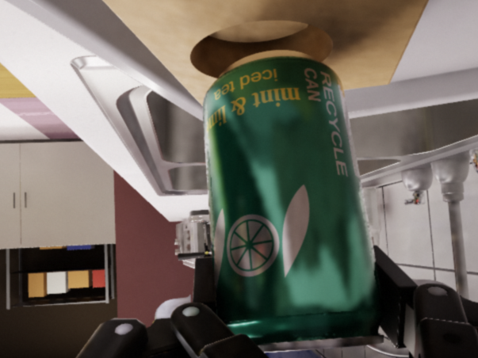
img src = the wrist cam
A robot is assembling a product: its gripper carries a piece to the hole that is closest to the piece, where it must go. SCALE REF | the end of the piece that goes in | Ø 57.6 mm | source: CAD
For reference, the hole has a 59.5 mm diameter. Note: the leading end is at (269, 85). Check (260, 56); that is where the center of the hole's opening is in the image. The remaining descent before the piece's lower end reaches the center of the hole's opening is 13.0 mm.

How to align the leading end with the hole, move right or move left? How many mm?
3 mm left
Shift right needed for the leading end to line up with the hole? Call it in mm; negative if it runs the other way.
-3
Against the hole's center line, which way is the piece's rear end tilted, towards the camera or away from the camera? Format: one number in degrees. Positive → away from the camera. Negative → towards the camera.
-14
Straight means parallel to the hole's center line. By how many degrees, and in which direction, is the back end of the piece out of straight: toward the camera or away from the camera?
14°, toward the camera
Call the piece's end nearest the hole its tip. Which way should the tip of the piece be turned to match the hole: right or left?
Right
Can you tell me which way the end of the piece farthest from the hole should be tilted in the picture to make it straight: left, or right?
Left
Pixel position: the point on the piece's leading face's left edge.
(214, 92)
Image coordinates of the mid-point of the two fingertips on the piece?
(283, 269)
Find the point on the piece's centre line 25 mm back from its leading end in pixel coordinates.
(276, 138)
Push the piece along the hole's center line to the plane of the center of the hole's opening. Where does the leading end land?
(267, 55)
